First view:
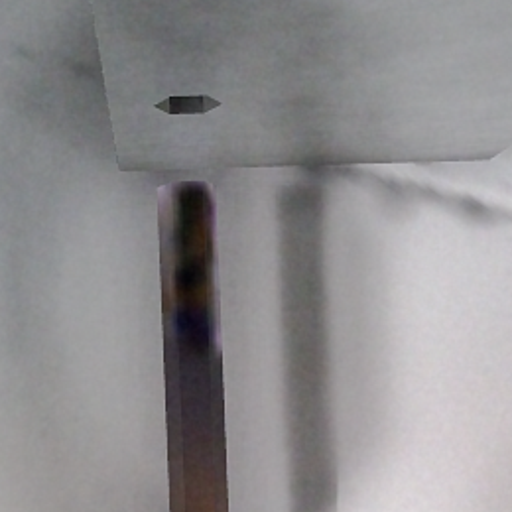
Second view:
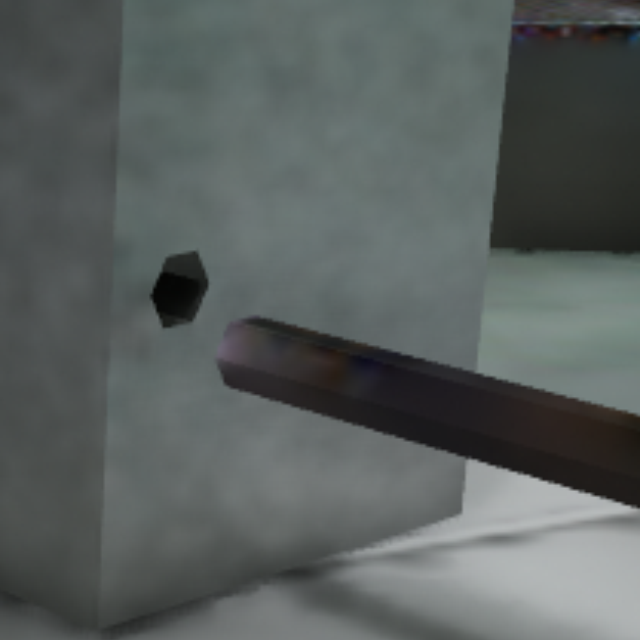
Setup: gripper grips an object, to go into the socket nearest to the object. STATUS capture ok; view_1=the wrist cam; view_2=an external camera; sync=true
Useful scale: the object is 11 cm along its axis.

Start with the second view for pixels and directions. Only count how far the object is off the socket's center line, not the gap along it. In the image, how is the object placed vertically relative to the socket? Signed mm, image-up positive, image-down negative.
-3 mm

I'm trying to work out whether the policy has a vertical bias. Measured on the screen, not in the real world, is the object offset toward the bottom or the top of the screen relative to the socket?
Bottom

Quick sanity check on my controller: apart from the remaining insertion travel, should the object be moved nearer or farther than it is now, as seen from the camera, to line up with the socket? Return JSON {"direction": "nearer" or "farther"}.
{"direction": "nearer"}
